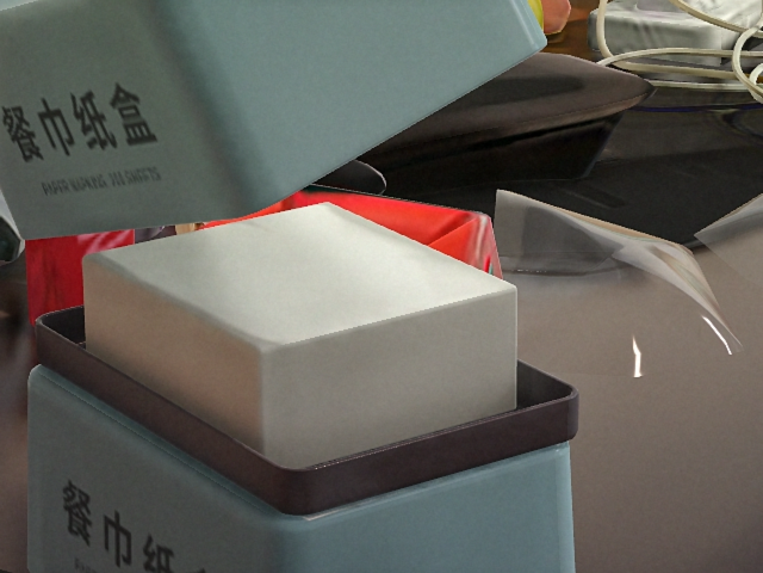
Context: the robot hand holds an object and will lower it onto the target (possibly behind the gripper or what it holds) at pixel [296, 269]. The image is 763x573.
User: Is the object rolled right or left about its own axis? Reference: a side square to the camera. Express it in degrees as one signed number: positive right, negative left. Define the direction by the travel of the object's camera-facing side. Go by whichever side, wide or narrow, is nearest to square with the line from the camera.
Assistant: 27
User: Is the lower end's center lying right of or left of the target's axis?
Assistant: Left
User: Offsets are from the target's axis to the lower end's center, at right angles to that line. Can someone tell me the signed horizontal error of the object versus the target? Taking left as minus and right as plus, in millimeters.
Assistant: -6 mm
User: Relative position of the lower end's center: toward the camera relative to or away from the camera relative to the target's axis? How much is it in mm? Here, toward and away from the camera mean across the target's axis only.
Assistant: Toward, 4 mm
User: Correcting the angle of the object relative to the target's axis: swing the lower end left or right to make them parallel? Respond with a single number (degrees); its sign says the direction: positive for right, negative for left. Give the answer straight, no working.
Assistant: -24
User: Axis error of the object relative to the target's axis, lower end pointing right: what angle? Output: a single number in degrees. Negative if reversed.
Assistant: 24
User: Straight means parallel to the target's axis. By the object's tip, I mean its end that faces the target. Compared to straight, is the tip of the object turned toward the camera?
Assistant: Yes
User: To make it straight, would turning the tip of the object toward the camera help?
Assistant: No
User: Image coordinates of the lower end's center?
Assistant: (273, 145)
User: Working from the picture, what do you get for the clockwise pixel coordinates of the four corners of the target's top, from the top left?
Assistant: (79, 253), (328, 199), (520, 284), (258, 349)
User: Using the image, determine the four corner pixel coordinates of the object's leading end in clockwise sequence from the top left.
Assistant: (11, 242), (290, 87), (564, 37), (252, 218)
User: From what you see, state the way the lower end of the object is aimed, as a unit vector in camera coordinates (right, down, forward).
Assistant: [0.41, 0.89, 0.21]
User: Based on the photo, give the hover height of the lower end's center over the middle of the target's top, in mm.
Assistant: 40 mm
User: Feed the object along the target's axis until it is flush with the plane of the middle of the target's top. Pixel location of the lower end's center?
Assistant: (276, 273)
